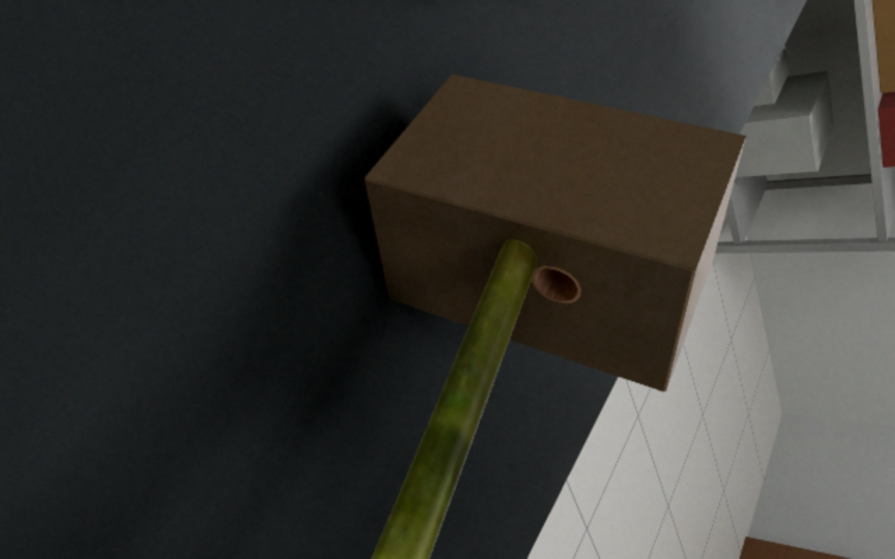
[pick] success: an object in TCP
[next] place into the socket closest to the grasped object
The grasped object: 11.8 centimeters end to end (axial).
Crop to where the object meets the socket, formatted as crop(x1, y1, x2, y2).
crop(410, 130, 670, 390)
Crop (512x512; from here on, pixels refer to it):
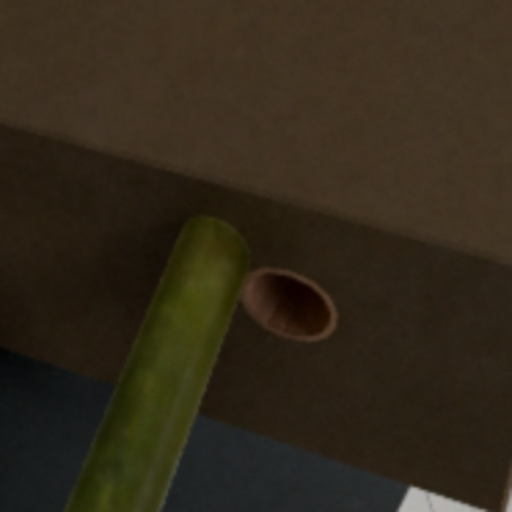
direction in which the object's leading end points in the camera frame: [0.36, -0.69, 0.63]
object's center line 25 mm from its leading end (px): (130, 439)
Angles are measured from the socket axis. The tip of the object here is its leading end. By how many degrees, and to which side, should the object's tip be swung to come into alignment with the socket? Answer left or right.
5 degrees, right
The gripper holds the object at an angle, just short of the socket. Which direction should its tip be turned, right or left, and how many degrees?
Right, 5 degrees
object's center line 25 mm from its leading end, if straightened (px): (104, 436)
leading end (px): (218, 241)
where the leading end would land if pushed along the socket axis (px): (221, 237)
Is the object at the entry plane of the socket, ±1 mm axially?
yes
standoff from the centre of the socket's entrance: 0.5 mm
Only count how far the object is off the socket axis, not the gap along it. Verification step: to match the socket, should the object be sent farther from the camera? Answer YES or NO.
YES
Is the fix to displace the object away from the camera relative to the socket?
Yes
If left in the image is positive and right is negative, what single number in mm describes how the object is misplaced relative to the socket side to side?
+8.7 mm
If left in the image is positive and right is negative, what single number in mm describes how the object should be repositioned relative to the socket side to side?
-8.7 mm
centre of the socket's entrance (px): (287, 305)
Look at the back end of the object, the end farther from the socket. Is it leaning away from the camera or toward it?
Toward it
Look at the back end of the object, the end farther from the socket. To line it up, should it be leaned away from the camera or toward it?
Away
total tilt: 6°
